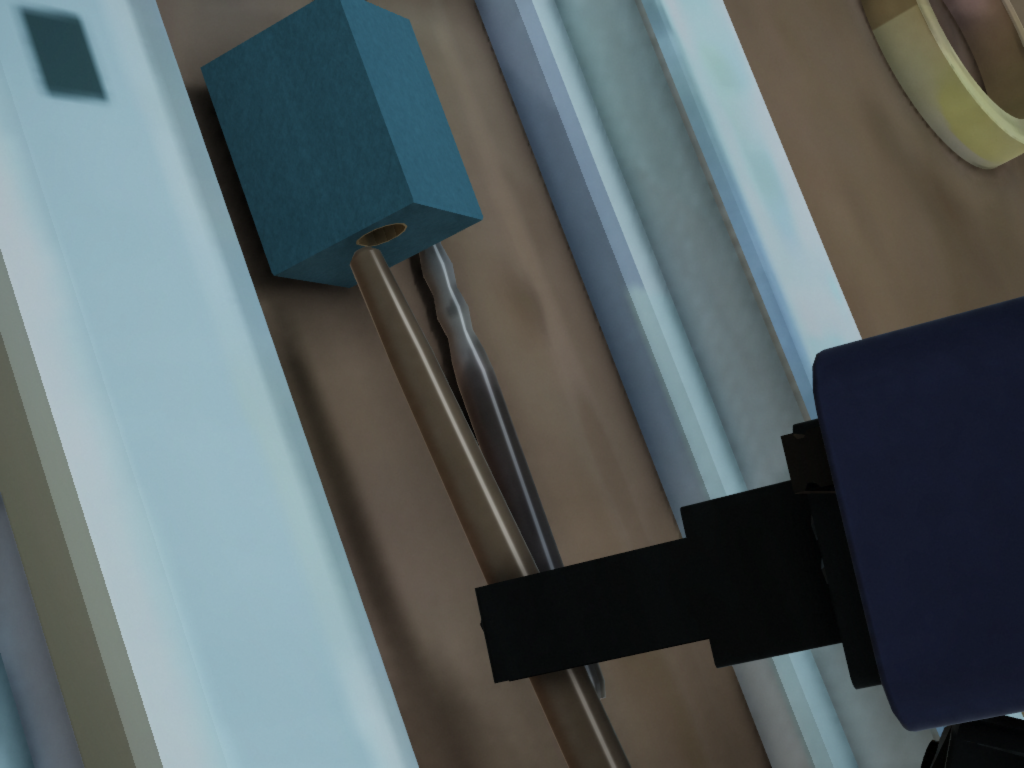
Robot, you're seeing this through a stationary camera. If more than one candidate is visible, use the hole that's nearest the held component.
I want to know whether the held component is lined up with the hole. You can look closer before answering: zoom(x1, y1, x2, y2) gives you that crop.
zoom(250, 180, 510, 440)
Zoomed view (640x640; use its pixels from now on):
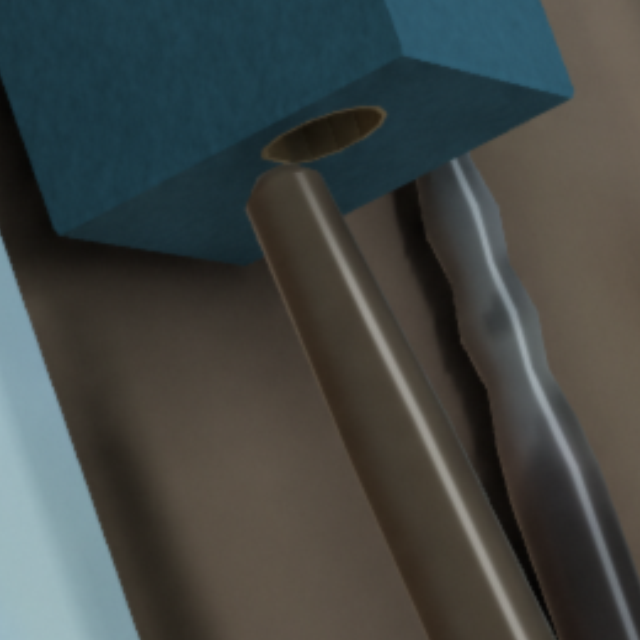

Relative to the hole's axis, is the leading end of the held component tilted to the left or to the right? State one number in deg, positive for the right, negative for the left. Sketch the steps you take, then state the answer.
Leading end at (274, 173)
30 mm back along its center line: (447, 548)
If it were straight, that would be at (415, 564)
The difference has a component of 35.2 px to the right
At about 14.45 px/mm, that's 35.2 / 14.45 = 2.4 mm
Its back end leans asin(2.4 / 30) = 5° that way, so its leading end points to the left
Answer: -5

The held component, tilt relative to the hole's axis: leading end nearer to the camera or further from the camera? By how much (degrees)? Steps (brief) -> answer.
If it were straight, the held component would be seen about 73° from end-on
It's seen about 71° from end-on
Its back end leans 73 - 71 = 2° nearer to the camera, so its leading end points further from the camera
Answer: further, 2°

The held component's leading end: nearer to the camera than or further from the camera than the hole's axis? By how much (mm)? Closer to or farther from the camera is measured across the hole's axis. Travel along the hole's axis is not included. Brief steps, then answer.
Leading end at (274, 173), hole at (324, 136)
Gap along the axis ≈ 4.0 mm
Pushed straight in, it lands at (256, 122)
Its miss has a component of 35.9 px nearer to the camera
Scale that way ≈ 4.14 px/mm
Offset = 35.9 / 4.14 = 8.7 mm
Answer: nearer, 8.7 mm
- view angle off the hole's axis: 73°
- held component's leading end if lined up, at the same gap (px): (342, 186)
